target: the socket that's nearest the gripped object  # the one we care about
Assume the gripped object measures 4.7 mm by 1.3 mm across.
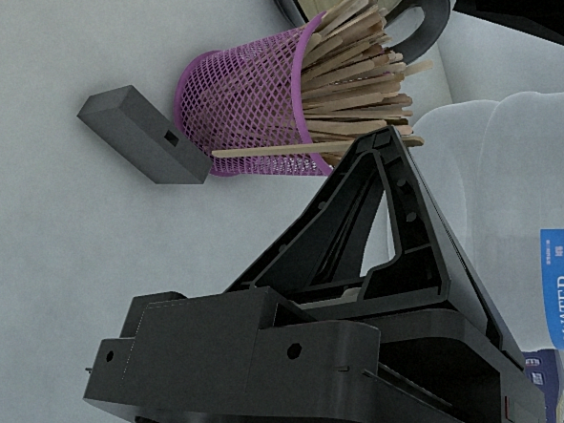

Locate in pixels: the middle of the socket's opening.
(171, 138)

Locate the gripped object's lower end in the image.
(214, 154)

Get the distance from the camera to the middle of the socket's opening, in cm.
24.7 cm

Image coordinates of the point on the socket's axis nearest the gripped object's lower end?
(202, 135)

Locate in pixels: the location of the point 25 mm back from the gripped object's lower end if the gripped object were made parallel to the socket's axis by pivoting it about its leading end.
(252, 152)

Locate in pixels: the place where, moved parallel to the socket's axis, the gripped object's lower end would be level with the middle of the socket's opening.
(183, 156)

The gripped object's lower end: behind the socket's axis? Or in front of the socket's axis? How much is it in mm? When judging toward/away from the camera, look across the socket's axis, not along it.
6.0 mm behind

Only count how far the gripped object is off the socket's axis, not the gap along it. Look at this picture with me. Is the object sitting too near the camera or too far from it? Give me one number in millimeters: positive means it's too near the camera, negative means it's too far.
-6.0 mm

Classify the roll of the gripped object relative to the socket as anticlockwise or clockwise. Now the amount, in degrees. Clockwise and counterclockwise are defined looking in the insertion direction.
Can't tell exactly from this view: probably between 16° clockwise and 14° anticlockwise. I'd look again from closer, or from another side.

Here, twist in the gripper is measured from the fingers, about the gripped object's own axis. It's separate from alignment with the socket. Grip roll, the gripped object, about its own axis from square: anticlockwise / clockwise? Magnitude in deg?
Hard to tell from this view: probably between 10° anticlockwise and 40° anticlockwise. I'd look again from closer, or from another side.

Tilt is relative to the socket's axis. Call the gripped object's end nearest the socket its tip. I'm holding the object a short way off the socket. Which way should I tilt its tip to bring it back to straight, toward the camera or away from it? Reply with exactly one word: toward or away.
toward

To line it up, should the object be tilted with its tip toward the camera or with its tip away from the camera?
Tilt it 6° with its tip toward the camera.
